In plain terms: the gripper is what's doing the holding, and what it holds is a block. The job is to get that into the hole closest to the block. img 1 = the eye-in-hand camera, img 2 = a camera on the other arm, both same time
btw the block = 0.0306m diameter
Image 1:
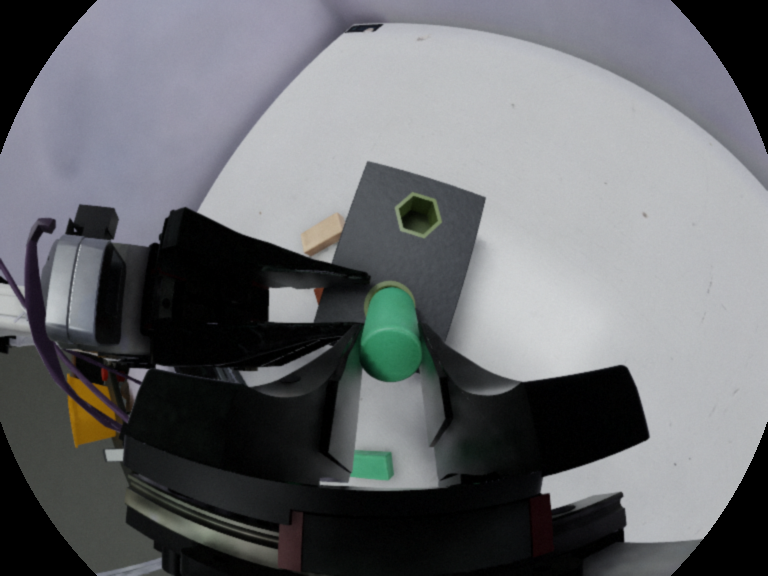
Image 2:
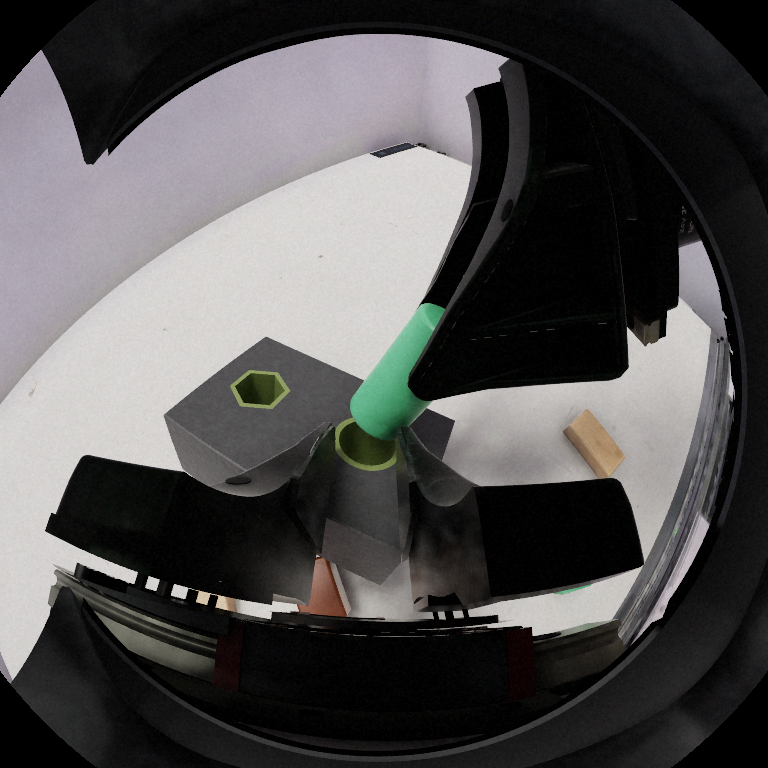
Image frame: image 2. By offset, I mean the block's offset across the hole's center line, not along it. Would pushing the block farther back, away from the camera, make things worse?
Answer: Yes
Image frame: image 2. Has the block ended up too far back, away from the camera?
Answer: Yes
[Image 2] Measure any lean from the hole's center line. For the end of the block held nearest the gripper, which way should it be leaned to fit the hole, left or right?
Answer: left
